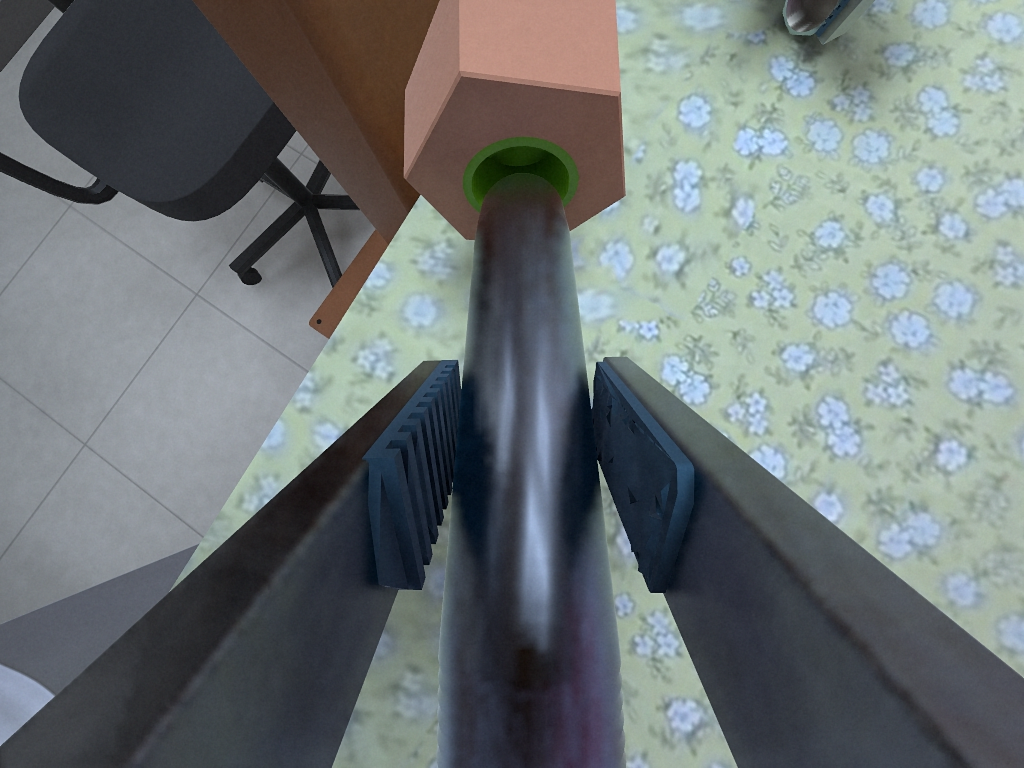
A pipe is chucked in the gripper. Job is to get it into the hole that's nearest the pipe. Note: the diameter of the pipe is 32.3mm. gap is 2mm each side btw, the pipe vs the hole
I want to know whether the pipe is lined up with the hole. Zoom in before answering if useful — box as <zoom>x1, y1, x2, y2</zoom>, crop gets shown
<zoom>220, 10, 730, 520</zoom>
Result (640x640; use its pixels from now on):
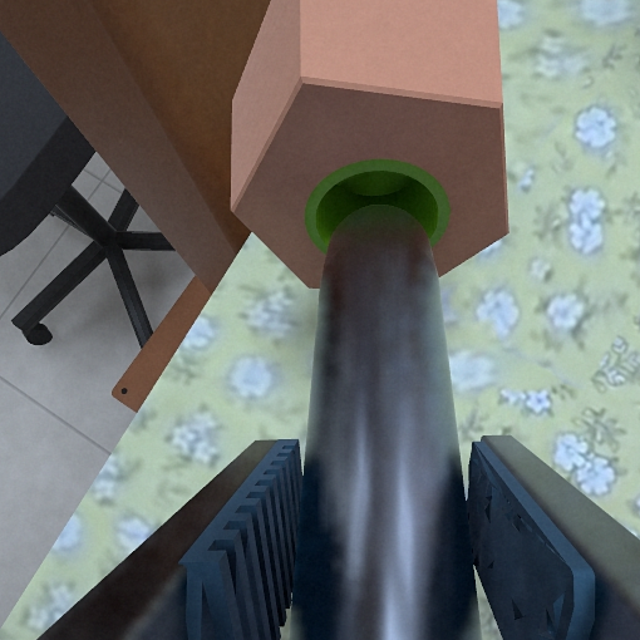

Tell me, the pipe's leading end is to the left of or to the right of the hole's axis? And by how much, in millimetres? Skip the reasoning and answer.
Right, 0.3 mm

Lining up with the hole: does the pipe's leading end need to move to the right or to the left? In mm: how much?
Left, 0.3 mm

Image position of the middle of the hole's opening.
(376, 224)

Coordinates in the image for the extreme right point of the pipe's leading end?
(429, 253)

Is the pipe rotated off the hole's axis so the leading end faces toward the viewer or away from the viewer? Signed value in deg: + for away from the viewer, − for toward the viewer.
21

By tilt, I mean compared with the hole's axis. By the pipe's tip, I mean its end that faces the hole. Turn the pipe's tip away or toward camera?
toward

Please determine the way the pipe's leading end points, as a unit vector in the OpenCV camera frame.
[0.00, -0.90, 0.44]

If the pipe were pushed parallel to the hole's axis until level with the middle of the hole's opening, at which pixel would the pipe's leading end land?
(377, 219)

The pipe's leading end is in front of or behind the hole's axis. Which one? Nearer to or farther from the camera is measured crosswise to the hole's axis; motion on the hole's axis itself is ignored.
In front

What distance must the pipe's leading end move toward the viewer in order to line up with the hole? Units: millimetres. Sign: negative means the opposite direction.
-1.9

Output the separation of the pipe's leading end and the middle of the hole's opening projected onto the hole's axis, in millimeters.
11.3 mm

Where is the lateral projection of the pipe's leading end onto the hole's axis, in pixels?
(377, 260)

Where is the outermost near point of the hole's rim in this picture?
(375, 170)

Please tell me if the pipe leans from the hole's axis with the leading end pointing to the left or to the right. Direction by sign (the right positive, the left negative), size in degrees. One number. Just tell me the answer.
0

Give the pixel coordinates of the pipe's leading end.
(378, 255)

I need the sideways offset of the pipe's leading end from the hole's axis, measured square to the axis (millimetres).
1.9 mm
